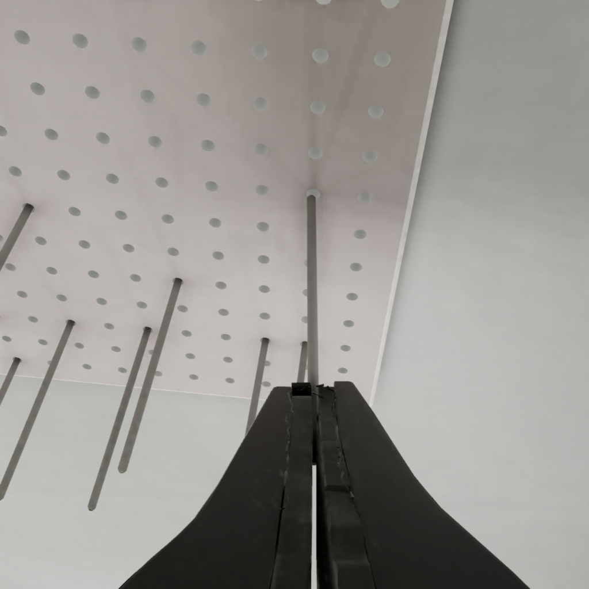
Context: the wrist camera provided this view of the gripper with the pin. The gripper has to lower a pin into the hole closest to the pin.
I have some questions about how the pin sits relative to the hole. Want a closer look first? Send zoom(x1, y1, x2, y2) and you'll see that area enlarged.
zoom(200, 160, 360, 320)
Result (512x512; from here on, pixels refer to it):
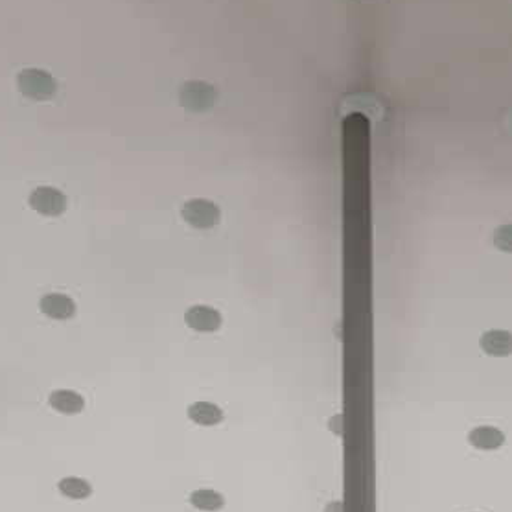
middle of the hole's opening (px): (361, 109)
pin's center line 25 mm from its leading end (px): (358, 438)
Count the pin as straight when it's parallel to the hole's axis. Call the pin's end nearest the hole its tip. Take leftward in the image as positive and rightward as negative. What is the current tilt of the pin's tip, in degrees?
6°
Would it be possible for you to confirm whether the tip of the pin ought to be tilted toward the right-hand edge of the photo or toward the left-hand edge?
It ought to be tilted toward the right-hand edge.
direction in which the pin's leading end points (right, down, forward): [0.01, -0.77, 0.64]
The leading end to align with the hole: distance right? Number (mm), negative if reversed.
0
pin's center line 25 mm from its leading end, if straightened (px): (308, 433)
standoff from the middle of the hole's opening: 1 mm
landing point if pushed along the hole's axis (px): (357, 108)
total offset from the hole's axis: 0 mm
